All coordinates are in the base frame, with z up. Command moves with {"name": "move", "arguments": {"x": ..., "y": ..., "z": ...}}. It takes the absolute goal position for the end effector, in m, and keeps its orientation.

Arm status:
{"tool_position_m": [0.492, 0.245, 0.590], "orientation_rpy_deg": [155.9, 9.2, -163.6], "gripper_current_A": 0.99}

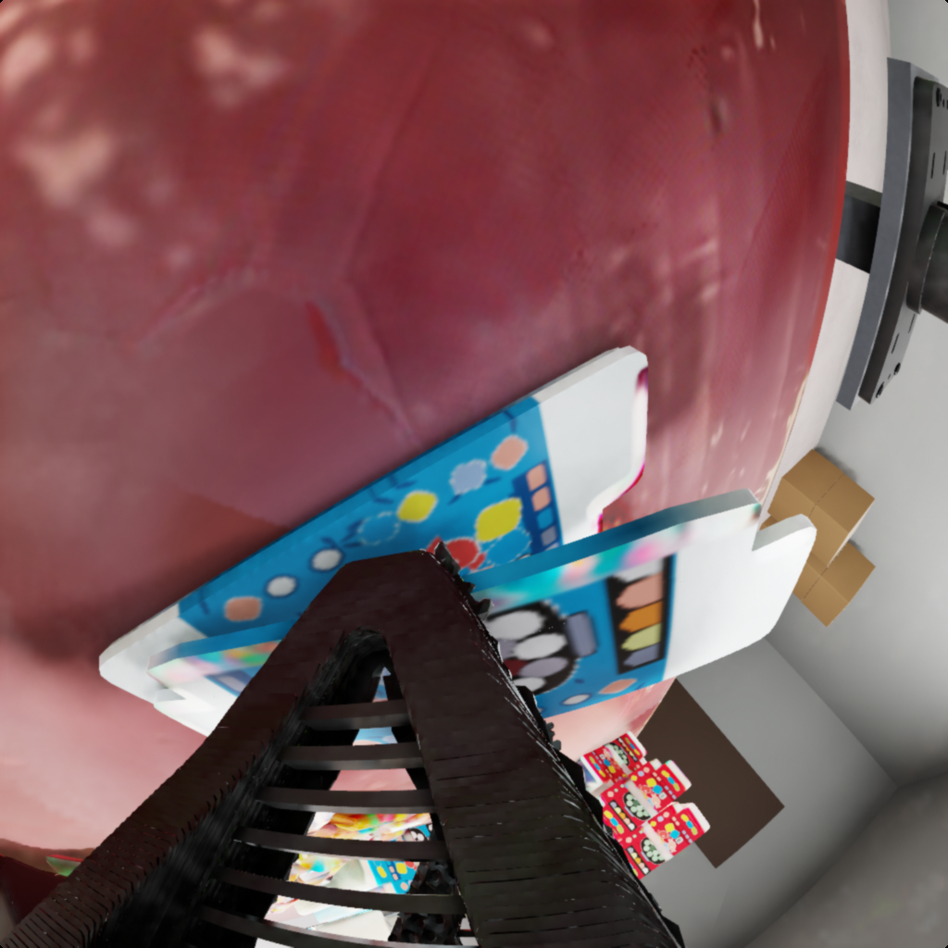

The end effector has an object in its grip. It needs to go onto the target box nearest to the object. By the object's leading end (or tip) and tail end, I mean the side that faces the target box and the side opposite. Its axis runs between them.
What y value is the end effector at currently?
0.245
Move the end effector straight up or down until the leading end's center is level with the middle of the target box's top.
{"name": "move", "arguments": {"x": 0.492, "y": 0.245, "z": 0.565}}
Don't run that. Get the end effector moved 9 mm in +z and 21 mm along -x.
{"name": "move", "arguments": {"x": 0.471, "y": 0.245, "z": 0.599}}
